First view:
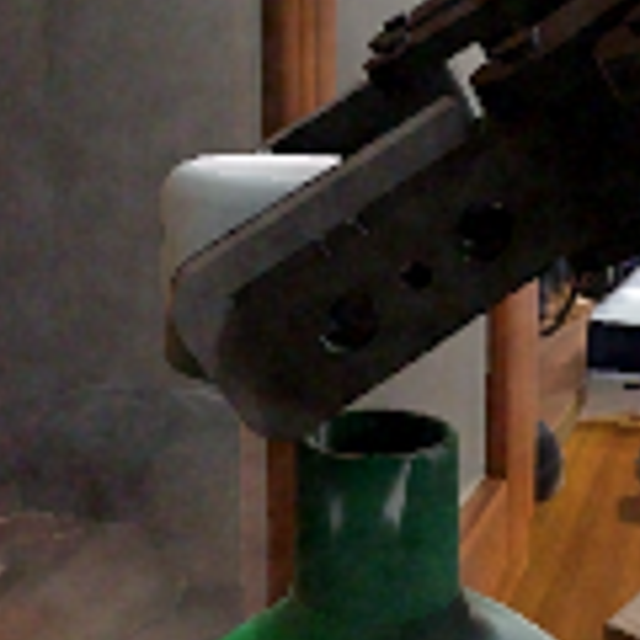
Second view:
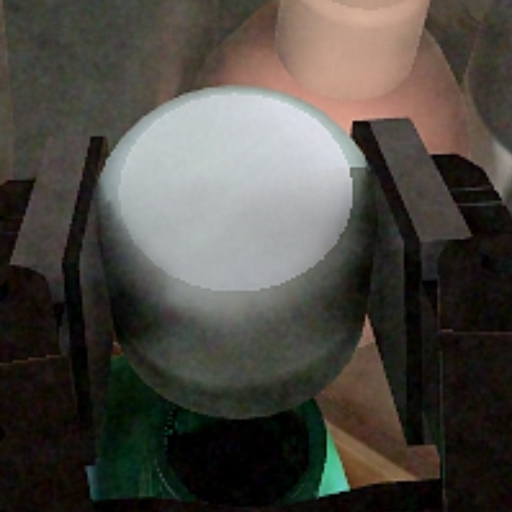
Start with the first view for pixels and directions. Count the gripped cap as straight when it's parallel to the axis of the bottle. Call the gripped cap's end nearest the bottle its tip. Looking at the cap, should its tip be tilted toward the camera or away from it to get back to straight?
toward
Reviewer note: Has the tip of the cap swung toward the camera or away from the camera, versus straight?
The tip has swung 5° away from the camera.
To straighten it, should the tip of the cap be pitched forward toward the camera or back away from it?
The tip should be pitched forward toward the camera.
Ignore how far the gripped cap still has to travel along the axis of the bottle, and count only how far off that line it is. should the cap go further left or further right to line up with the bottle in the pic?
further right
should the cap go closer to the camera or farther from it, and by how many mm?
farther from the camera, 2.6 mm
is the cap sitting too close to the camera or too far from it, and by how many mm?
too close to the camera, 2.6 mm
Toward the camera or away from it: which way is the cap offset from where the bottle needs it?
Toward
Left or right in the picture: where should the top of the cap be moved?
Left
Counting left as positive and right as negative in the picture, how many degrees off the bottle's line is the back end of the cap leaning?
-2°
